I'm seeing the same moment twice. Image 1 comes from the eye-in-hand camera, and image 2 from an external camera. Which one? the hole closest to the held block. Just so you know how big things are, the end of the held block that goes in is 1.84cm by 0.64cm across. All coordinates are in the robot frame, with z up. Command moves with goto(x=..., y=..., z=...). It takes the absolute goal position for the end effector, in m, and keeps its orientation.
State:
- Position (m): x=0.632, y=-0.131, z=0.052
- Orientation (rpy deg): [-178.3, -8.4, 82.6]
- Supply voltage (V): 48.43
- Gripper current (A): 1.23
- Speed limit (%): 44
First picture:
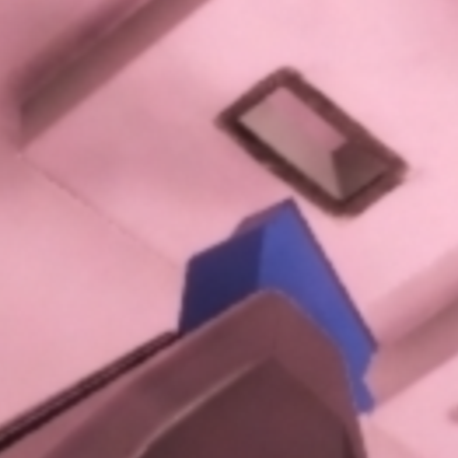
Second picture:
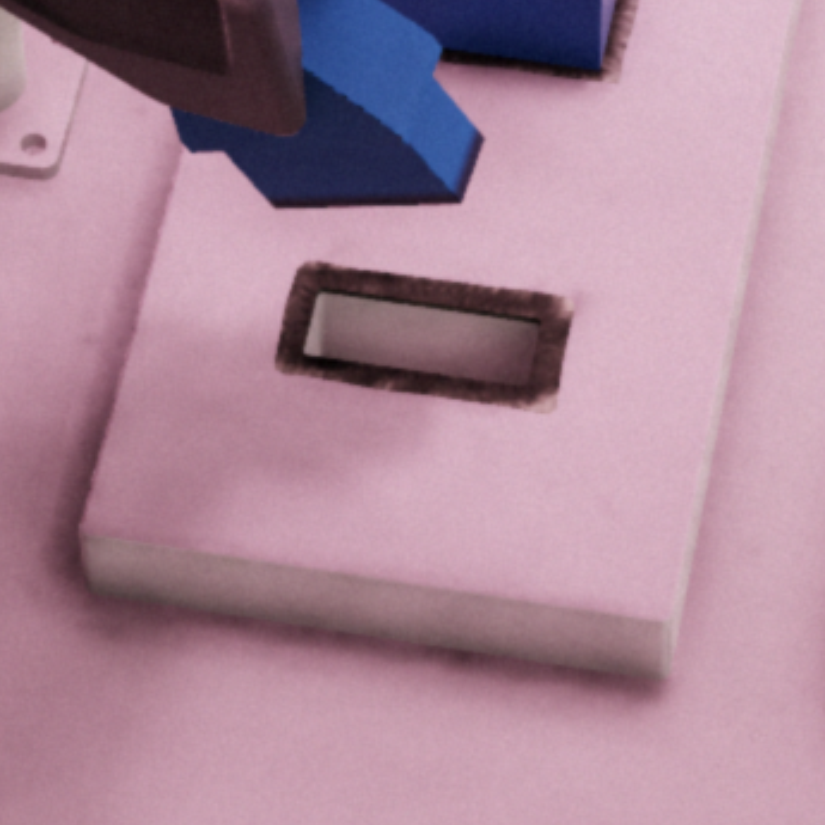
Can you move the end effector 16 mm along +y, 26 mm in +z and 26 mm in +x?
goto(x=0.658, y=-0.115, z=0.078)
